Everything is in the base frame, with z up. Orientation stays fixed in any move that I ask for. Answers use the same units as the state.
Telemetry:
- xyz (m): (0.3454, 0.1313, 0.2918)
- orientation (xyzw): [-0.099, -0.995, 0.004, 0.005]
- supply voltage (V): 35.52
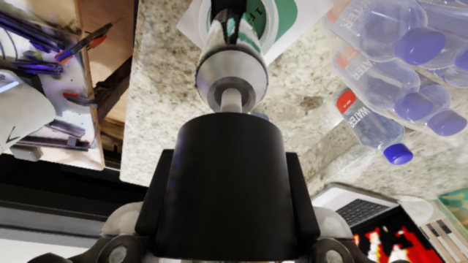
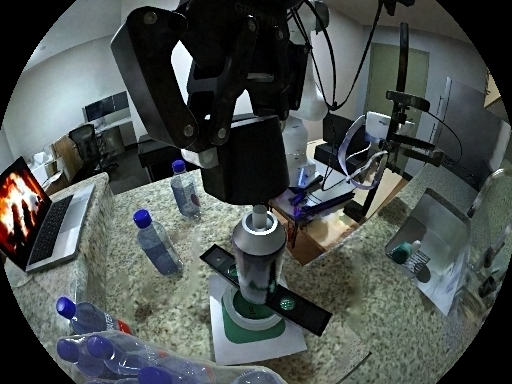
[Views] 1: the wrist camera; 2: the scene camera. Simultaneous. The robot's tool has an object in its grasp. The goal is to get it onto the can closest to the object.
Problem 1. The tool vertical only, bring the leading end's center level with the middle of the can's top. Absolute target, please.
(0.3454, 0.1313, 0.2727)
